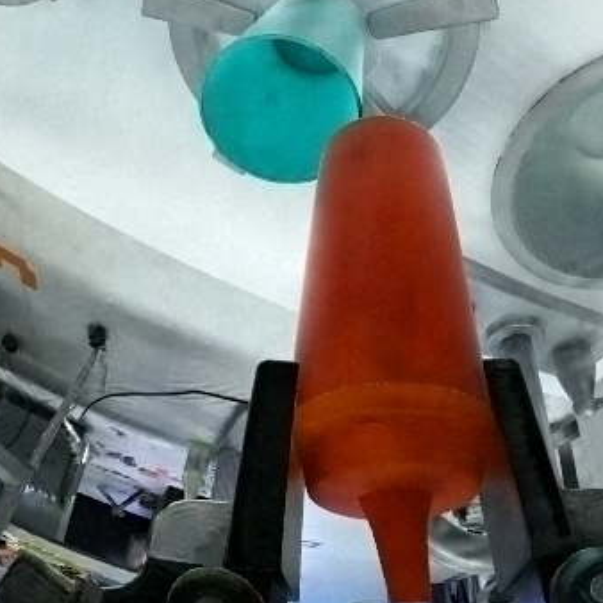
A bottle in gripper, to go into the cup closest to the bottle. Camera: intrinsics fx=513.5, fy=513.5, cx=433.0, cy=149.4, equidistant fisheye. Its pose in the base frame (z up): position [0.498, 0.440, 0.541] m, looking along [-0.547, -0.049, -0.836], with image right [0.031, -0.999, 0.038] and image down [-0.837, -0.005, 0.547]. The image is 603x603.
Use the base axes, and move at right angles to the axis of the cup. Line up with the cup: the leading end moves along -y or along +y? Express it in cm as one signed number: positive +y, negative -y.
3.0
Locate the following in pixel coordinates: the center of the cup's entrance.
(278, 115)
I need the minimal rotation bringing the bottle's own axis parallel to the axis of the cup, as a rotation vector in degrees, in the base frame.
[-1, 2, 0]
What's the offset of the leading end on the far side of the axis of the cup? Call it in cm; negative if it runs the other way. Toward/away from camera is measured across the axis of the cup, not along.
0.5
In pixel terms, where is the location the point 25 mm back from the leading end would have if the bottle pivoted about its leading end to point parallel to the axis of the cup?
(378, 224)
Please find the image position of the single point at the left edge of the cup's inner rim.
(202, 96)
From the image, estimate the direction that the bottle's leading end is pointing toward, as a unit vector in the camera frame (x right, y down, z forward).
[-0.06, -0.57, 0.82]
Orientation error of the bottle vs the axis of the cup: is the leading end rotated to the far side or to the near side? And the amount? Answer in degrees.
1 degree to the near side
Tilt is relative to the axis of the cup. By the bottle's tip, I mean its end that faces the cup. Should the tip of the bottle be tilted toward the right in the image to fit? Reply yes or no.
yes
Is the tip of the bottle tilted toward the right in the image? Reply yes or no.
no
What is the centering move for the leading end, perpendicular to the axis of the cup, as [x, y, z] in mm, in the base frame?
[13.4, 29.6, 0.0]
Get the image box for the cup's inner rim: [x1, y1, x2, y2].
[202, 39, 357, 180]
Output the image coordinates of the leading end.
(382, 165)
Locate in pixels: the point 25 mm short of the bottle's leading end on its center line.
(380, 227)
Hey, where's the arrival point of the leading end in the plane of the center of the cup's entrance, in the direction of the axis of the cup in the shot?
(383, 155)
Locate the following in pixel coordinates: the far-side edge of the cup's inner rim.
(267, 178)
